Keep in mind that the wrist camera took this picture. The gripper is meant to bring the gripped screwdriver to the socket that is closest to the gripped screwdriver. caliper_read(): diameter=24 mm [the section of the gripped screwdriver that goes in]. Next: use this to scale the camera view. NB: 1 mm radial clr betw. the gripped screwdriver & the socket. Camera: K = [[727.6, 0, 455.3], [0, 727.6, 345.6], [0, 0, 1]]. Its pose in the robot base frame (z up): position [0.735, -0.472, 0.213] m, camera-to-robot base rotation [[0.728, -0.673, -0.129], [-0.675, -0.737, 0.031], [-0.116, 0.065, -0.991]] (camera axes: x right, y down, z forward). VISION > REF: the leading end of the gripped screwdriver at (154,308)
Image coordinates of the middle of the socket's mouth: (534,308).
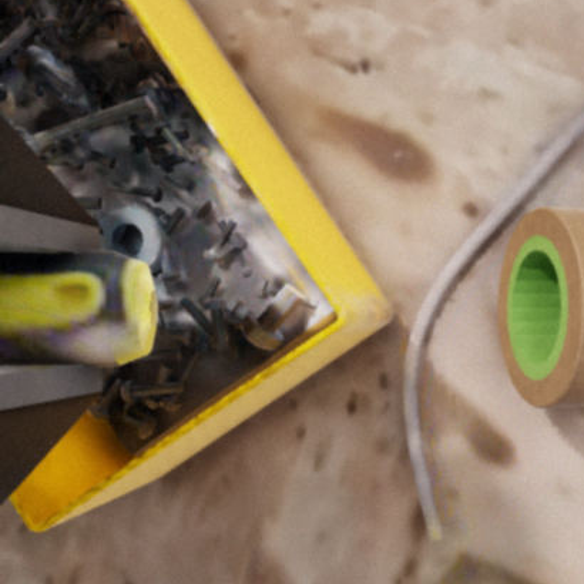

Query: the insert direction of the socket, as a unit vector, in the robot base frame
[0.66, -0.62, -0.43]
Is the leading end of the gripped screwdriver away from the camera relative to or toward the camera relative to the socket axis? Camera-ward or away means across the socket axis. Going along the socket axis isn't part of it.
away
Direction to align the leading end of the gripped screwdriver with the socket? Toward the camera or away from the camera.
toward
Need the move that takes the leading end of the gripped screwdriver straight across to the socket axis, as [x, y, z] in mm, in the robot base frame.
[4.6, -3.8, 12.5]
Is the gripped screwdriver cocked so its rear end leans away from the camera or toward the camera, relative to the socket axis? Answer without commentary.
away
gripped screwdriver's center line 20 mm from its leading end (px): (49,309)
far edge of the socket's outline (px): (511,308)
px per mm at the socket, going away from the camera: 1.9
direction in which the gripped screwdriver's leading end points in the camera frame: [0.98, -0.01, 0.20]
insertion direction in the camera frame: [0.95, -0.02, 0.32]
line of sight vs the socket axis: 65.1°
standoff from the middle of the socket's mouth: 80.4 mm
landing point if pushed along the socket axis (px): (510,308)
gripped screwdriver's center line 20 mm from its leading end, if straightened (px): (45,308)
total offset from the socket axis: 13.9 mm
